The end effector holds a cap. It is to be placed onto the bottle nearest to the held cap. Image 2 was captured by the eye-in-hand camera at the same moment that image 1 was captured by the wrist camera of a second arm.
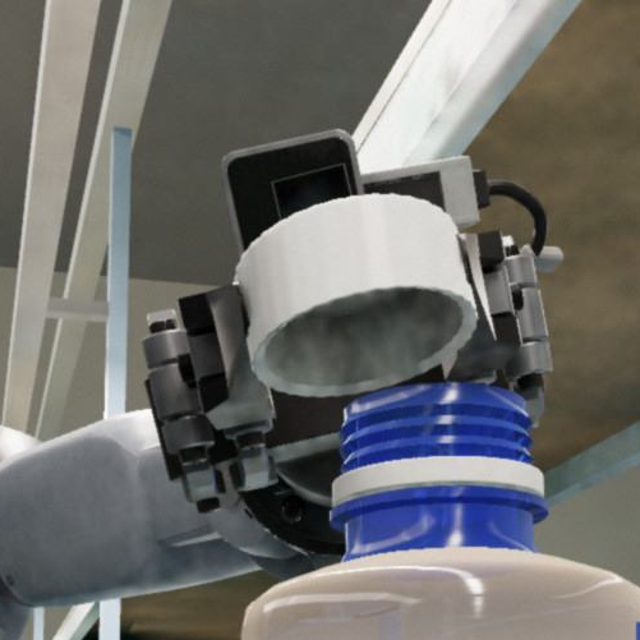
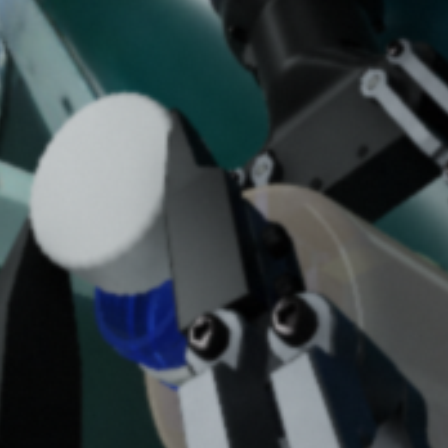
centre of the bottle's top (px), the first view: [435, 409]
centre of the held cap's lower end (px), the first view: [365, 346]
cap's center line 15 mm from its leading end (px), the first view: [345, 257]
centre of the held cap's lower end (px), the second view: [142, 204]
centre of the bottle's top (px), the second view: [141, 274]
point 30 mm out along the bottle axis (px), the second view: [27, 221]
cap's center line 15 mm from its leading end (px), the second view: [98, 174]
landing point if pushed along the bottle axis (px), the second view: [171, 219]
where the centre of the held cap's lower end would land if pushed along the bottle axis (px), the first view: [366, 399]

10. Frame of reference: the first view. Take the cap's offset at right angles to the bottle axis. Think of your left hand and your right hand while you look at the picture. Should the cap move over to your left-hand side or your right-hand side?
It should move over to the right-hand side.

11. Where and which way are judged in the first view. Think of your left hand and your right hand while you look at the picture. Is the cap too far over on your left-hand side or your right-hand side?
It's too far over on the left-hand side.

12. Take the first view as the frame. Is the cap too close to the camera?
Yes.

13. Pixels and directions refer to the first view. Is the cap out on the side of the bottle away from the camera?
No

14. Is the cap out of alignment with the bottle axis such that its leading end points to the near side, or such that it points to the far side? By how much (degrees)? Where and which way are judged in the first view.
near side, 5.8°

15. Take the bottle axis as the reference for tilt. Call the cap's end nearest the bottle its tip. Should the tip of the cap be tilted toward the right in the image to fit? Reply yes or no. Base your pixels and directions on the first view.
no

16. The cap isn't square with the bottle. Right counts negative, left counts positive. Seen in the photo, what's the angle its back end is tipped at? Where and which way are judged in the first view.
10.9°

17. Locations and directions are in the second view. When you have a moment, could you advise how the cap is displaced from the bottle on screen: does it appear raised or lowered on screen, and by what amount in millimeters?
Raised, 12.7 mm
